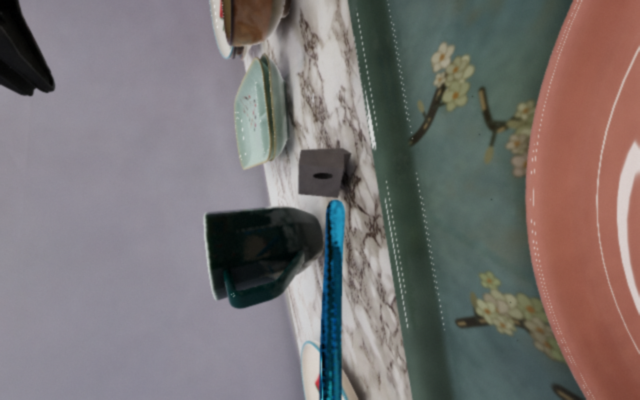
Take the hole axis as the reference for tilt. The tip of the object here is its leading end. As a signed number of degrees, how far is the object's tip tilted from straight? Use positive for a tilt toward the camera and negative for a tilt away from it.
-9°

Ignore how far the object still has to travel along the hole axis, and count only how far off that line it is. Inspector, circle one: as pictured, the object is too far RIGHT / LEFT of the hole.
Right
